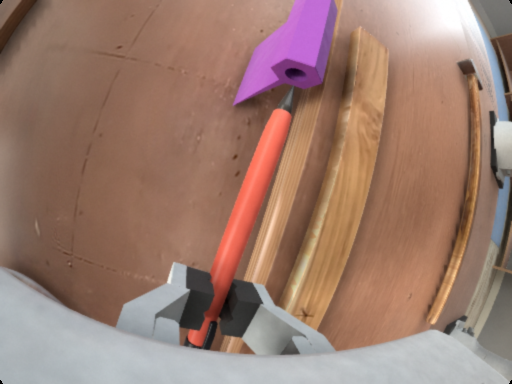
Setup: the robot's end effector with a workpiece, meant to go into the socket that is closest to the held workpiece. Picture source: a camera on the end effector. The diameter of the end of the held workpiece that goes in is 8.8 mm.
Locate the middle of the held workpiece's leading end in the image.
[293, 85]

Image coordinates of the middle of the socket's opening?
[296, 75]

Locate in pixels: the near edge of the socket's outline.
[298, 68]

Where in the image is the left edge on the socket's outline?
[284, 71]

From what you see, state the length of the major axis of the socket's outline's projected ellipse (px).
23 px

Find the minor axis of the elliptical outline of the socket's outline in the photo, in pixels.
12 px

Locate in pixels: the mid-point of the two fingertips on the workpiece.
[212, 286]

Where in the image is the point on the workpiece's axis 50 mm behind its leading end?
[249, 202]

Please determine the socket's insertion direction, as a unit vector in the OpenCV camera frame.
[0.29, -0.96, 0.01]

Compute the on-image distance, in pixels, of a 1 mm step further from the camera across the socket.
1.2

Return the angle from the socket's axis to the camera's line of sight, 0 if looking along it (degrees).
57 degrees

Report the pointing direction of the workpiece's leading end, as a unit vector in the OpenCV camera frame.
[0.35, -0.94, 0.04]

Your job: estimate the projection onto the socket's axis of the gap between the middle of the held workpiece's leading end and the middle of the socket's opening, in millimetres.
5.3 mm

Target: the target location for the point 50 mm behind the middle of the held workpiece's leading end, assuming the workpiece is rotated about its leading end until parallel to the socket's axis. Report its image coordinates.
[257, 205]

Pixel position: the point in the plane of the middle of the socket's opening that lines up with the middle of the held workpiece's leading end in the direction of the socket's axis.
[296, 75]

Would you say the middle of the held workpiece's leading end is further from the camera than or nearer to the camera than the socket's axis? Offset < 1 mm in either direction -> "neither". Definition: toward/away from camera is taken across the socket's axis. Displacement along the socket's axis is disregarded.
neither

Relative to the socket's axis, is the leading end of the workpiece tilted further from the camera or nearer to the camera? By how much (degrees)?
further, 2 degrees

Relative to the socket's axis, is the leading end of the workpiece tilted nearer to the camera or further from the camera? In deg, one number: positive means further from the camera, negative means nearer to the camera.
2

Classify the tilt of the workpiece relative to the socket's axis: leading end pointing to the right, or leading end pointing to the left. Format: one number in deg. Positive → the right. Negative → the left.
4

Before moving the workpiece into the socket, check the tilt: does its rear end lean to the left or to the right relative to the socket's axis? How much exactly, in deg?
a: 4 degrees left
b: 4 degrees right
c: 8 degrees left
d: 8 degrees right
a
